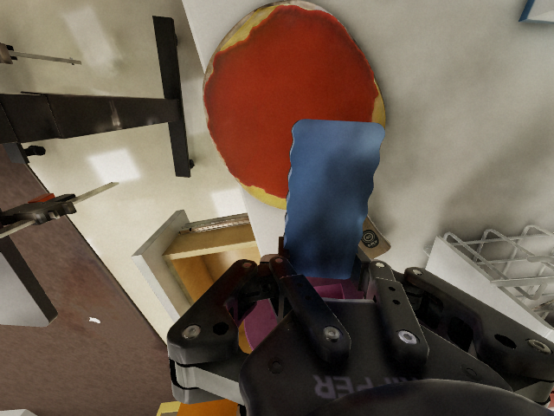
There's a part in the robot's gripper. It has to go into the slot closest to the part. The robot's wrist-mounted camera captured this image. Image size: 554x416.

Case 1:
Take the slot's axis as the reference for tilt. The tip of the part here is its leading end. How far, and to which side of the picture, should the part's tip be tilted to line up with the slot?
17° to the right
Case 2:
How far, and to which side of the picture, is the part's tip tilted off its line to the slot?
17° to the left
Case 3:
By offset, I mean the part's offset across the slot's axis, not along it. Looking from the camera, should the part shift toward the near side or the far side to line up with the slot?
Near side
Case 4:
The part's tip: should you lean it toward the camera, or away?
away
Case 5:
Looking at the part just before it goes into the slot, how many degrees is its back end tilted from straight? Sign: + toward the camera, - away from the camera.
-5°
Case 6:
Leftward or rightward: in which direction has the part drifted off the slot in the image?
Rightward
